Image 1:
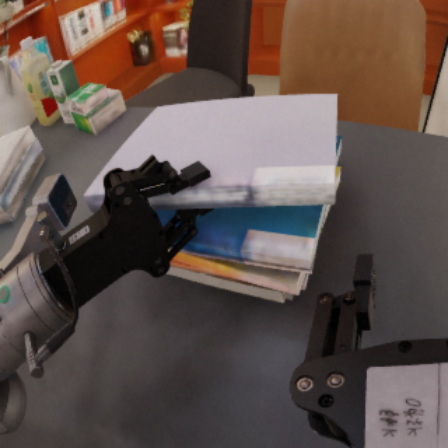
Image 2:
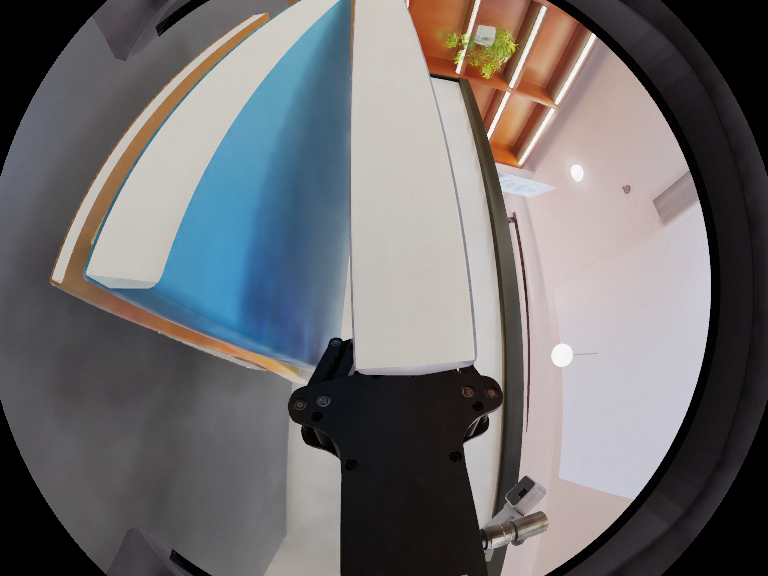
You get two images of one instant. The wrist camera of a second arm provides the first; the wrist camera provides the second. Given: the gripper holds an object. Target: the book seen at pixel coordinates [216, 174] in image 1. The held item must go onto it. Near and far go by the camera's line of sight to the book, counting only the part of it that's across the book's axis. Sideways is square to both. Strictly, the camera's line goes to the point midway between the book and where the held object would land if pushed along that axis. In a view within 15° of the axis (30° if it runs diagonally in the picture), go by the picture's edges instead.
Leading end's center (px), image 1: (222, 151)
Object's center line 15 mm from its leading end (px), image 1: (219, 138)
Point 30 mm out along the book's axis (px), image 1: (209, 150)
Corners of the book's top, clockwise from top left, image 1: (165, 122), (342, 135), (310, 261), (91, 223)
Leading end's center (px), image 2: (365, 213)
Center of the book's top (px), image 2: (334, 224)
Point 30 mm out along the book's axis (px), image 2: (384, 228)
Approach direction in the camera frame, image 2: [-1.00, -0.08, -0.05]
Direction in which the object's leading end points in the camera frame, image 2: [-1.00, 0.05, -0.03]
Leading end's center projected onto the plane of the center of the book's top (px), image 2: (338, 211)
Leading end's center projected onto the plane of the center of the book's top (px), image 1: (225, 165)
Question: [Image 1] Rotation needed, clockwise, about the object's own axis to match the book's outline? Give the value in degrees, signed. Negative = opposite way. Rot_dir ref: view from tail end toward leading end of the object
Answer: 9
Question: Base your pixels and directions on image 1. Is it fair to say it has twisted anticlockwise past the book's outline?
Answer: Yes
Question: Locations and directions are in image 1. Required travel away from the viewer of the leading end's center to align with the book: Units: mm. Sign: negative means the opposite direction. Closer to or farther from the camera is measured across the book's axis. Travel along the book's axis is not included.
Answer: -8.5
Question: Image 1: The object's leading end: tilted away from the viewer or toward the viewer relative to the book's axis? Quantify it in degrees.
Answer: 7° toward
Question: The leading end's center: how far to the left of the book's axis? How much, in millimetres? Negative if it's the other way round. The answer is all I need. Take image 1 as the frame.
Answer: -11.7
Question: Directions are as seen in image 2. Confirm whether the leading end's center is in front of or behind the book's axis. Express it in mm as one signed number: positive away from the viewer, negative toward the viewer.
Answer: 11.8
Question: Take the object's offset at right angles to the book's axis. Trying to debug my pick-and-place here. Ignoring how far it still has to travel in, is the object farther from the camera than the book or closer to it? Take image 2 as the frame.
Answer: Farther
